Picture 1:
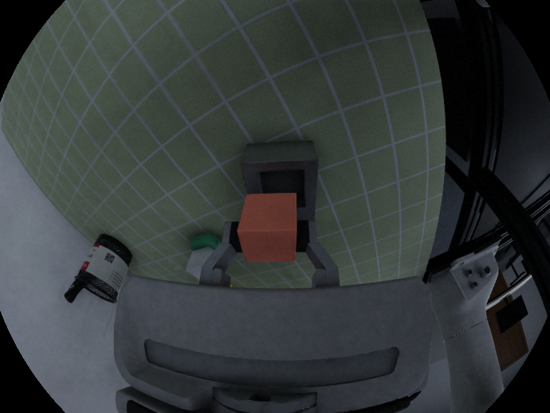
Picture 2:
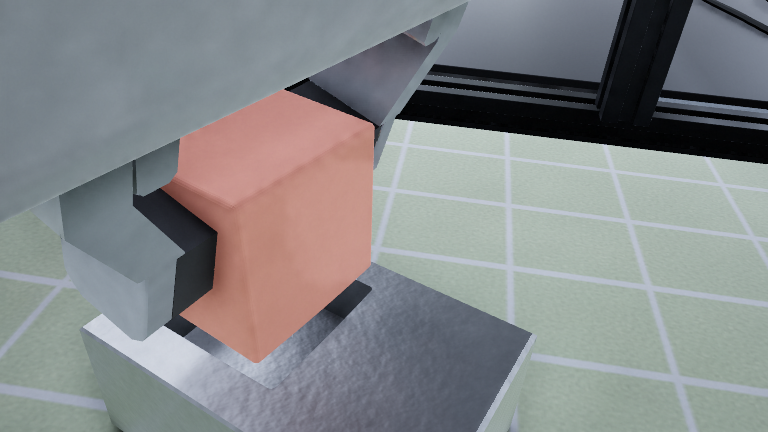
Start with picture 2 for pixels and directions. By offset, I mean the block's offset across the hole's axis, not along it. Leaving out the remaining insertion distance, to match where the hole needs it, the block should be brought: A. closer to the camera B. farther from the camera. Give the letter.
B
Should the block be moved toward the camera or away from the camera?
away from the camera
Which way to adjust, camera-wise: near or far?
Far.
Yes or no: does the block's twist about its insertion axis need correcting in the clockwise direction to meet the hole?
No
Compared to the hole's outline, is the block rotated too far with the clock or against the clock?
with
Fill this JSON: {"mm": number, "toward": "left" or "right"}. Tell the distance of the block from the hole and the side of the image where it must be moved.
{"mm": 1.7, "toward": "right"}
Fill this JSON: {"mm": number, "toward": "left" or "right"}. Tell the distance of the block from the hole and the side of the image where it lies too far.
{"mm": 1.7, "toward": "left"}
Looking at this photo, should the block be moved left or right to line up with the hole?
It should be moved right.
